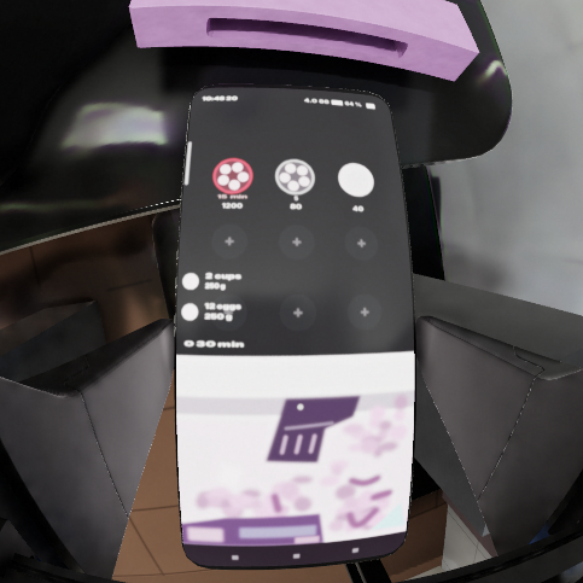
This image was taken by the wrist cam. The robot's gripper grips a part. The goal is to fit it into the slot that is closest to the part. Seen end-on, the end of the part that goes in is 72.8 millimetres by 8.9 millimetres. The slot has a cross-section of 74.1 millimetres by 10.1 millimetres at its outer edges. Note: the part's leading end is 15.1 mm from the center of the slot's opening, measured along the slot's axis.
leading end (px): (292,89)
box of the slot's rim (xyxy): [206, 17, 406, 58]
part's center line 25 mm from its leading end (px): (294,146)
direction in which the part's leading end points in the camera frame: [0.00, -0.98, 0.18]
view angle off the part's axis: 50.9 degrees
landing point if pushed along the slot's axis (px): (290,61)
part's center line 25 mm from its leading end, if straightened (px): (295,146)
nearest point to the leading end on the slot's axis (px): (314,64)
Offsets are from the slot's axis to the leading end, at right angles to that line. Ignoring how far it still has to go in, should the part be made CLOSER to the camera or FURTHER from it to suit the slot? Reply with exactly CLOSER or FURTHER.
CLOSER
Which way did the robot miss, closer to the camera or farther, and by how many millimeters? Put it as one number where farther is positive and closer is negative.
+13.5 mm
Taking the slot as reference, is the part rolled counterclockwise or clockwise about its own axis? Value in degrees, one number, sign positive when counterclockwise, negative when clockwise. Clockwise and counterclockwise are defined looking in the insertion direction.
4.3
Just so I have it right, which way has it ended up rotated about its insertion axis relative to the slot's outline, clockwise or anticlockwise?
Anticlockwise
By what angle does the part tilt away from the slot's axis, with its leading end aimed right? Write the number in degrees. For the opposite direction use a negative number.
0.8
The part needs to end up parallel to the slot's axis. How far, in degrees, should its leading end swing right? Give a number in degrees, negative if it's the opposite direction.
-0.8
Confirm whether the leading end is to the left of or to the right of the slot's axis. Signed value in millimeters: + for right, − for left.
-8.5
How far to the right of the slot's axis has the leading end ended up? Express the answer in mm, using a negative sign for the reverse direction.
-8.5
